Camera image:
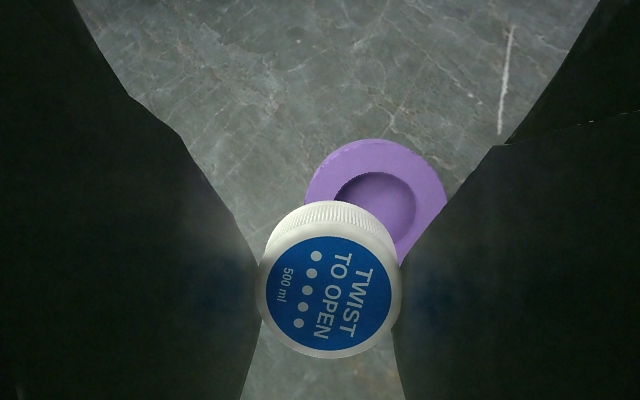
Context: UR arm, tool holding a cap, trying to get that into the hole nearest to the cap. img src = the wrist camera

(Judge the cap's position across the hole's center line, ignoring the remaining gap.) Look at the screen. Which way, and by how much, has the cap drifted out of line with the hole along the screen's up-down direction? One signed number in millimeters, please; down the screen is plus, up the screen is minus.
-4 mm

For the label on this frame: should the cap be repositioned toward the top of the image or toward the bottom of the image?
Bottom
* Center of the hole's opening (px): (375,215)
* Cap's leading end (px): (330,263)
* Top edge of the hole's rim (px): (376,171)
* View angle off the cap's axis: 23°
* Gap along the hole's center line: 59 mm
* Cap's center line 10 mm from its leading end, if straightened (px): (328,281)
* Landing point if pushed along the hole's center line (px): (334,205)
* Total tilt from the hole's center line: 2°
